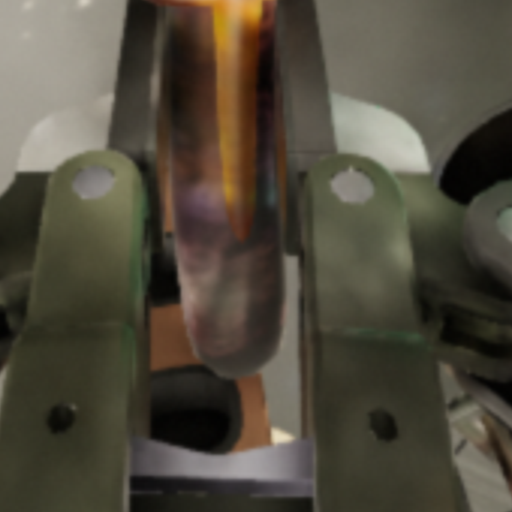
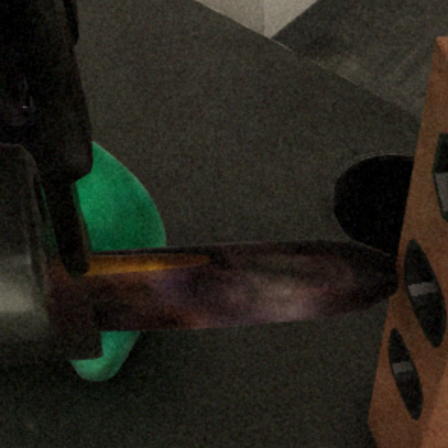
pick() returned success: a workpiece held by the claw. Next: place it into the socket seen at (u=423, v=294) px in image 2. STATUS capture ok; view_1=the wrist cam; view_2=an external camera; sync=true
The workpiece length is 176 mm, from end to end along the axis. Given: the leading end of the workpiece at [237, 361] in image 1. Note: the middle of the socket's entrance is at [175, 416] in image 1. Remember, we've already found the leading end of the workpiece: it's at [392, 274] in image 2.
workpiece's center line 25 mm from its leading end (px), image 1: [236, 285]
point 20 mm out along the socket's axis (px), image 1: [159, 356]
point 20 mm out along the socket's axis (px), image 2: [351, 305]
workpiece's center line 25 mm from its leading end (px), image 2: [303, 277]
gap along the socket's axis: 0.23 cm
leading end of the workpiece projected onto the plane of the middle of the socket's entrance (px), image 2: [400, 273]
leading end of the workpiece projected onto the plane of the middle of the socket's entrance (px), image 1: [239, 367]
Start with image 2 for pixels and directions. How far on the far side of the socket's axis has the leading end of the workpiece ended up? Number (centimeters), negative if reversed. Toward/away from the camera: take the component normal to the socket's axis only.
+1.57
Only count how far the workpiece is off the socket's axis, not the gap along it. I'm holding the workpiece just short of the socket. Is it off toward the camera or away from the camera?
It's off away from the camera.
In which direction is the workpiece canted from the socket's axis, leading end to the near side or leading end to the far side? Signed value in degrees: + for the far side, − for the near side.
-3
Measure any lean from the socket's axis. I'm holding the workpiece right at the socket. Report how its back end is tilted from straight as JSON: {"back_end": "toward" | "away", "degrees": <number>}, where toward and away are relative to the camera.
{"back_end": "away", "degrees": 3}
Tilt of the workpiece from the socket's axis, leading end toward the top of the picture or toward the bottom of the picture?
down
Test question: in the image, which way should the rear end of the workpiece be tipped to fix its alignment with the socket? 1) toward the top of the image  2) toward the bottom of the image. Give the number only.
2
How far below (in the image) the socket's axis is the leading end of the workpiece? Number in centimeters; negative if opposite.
-0.64
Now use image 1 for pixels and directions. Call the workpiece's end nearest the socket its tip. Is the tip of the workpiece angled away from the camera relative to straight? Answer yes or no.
yes
